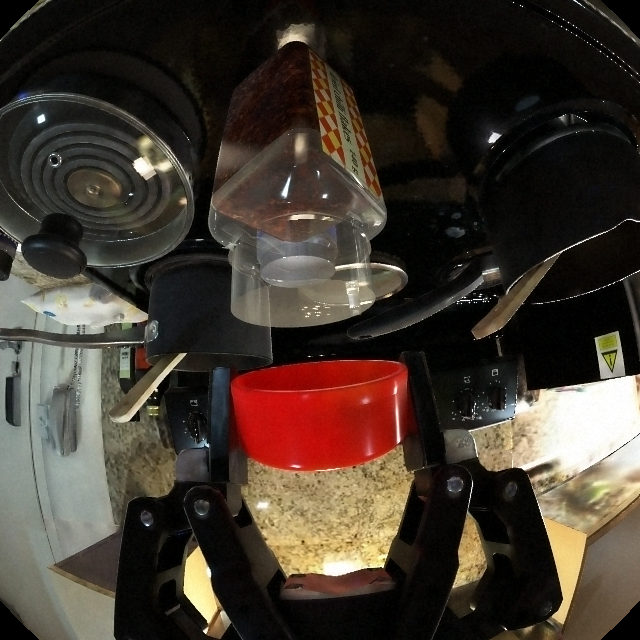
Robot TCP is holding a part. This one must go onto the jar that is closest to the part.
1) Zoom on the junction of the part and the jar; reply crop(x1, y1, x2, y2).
crop(150, 150, 490, 490)
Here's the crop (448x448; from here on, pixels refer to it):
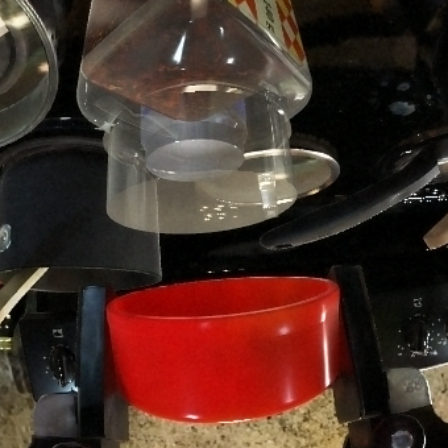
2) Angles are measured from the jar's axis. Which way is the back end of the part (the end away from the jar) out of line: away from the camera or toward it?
Away from the camera
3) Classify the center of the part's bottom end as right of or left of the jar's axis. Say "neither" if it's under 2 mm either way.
right
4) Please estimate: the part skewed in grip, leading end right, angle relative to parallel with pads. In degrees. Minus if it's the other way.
0
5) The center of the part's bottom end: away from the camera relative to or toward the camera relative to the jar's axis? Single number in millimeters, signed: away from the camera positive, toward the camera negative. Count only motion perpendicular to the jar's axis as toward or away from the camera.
-3.6
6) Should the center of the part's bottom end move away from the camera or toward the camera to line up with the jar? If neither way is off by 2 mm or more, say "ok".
away
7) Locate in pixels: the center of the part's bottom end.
(221, 290)
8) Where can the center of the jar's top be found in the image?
(202, 209)
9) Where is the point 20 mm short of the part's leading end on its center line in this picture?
(227, 367)
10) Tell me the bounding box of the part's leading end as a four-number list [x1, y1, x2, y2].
[106, 274, 338, 316]
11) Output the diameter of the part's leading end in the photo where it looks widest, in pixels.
233 px
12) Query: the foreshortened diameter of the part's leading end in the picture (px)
39 px
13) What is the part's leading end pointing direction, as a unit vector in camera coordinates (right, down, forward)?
[-0.07, -1.00, 0.01]
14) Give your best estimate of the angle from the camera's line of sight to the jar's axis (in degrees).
72 degrees
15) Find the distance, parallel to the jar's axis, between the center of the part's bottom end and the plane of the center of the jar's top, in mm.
22.0 mm
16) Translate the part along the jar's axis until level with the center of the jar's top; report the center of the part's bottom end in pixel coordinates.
(214, 204)
